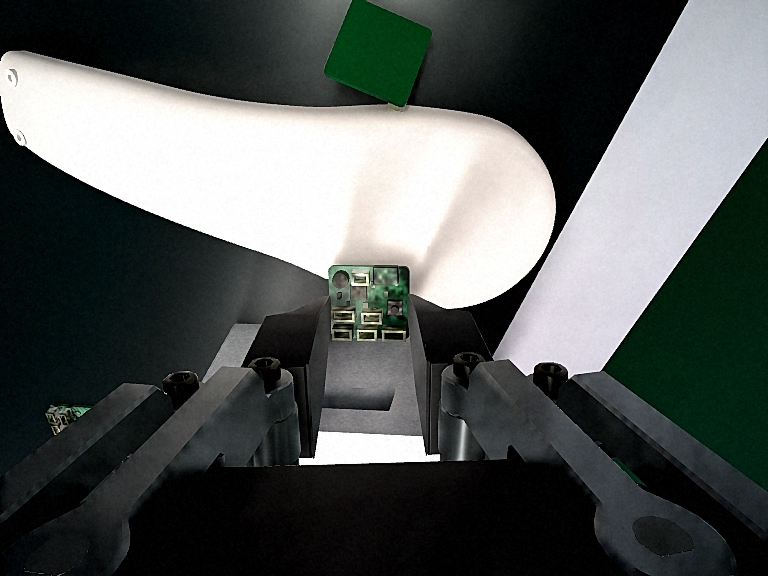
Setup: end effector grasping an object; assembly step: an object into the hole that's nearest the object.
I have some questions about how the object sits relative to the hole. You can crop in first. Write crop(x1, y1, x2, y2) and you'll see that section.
crop(270, 210, 470, 410)
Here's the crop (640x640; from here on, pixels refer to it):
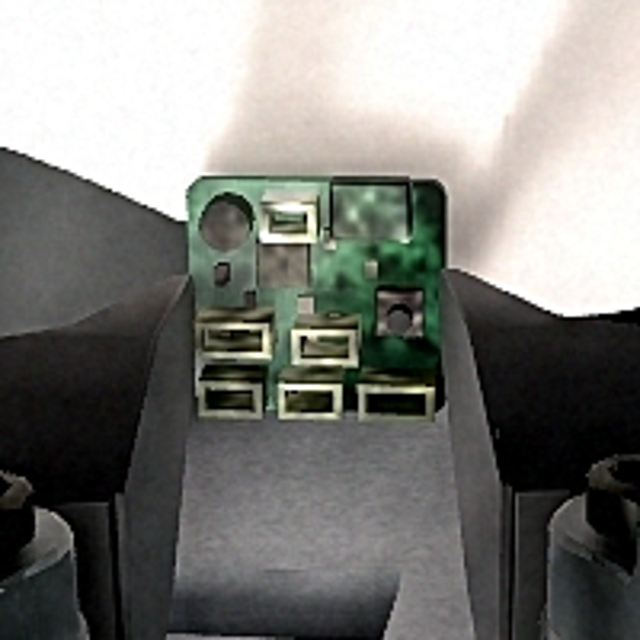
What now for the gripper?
Tilt the object's rear end 13° nearer to the camera, pivoting on its leading end. Move the object 7 mm to the left and 2 mm nearer to the camera. Then push it straight in.
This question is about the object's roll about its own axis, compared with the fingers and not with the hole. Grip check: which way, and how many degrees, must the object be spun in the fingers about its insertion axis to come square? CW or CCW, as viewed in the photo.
CCW 7°
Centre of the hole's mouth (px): (256, 602)
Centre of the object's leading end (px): (319, 416)
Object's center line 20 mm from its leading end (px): (314, 217)
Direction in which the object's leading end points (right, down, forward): [0.01, 0.94, 0.33]
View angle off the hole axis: 47°
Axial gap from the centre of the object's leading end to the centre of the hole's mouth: 21 mm
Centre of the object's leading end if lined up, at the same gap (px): (243, 434)
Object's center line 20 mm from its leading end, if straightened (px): (310, 237)
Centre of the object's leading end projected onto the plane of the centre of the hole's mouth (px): (327, 583)
